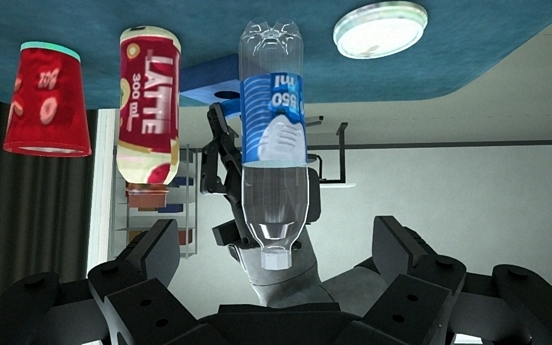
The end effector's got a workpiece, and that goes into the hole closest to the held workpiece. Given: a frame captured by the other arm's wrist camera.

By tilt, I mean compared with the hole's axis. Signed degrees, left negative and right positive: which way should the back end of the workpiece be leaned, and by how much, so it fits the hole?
-18.8°
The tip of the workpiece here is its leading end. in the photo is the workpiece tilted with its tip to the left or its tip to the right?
left
